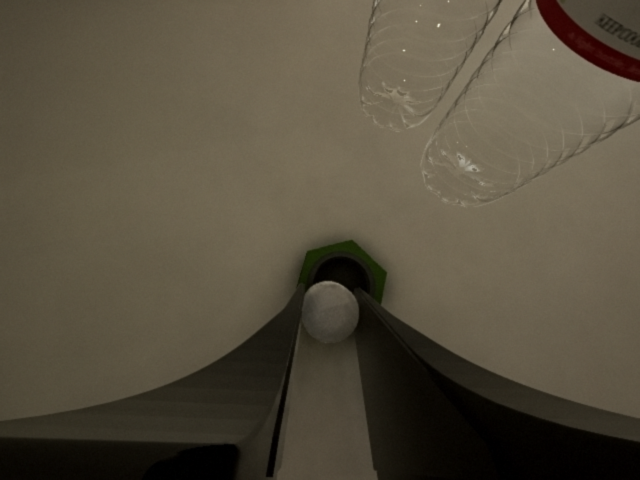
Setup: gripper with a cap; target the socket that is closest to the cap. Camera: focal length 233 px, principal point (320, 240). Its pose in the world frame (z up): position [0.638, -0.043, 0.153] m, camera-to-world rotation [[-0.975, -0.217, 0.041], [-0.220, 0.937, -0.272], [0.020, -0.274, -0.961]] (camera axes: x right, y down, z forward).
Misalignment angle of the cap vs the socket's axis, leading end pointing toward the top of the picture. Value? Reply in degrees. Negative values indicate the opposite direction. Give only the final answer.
11
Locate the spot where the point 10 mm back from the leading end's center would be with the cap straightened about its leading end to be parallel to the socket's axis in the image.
(328, 307)
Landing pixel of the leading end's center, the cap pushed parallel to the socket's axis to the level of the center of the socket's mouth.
(326, 307)
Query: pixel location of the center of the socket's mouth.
(341, 284)
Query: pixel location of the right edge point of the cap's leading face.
(353, 307)
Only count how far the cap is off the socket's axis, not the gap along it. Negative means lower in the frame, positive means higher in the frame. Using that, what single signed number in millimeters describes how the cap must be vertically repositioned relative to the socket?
+13.1 mm
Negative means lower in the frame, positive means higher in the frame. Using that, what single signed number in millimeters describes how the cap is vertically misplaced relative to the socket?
-13.1 mm
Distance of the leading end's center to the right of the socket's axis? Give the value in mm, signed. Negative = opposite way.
-8.7
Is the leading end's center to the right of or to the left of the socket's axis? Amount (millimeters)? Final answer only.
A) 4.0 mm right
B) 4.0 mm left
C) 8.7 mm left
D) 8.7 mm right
C
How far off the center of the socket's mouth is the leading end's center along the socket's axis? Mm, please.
Unclear from nearly end-on: roughly 0 to 13 mm. A side view would settle it.
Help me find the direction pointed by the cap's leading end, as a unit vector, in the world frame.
[0.09, -0.17, -0.98]
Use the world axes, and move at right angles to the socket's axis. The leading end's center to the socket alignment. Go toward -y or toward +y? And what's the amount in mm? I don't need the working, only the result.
14.7 mm -y
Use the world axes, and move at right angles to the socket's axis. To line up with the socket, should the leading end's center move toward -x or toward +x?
-x
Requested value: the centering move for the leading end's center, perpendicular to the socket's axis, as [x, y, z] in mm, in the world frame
[-5.6, -14.7, 0.0]
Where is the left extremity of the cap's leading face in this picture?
(301, 308)
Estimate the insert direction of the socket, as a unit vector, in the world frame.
[0.00, 0.00, -1.00]
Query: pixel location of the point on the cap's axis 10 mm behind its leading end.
(329, 311)
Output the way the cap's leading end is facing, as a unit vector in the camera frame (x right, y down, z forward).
[-0.07, 0.09, 0.99]
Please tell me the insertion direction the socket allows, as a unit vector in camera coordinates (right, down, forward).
[-0.02, 0.27, 0.96]
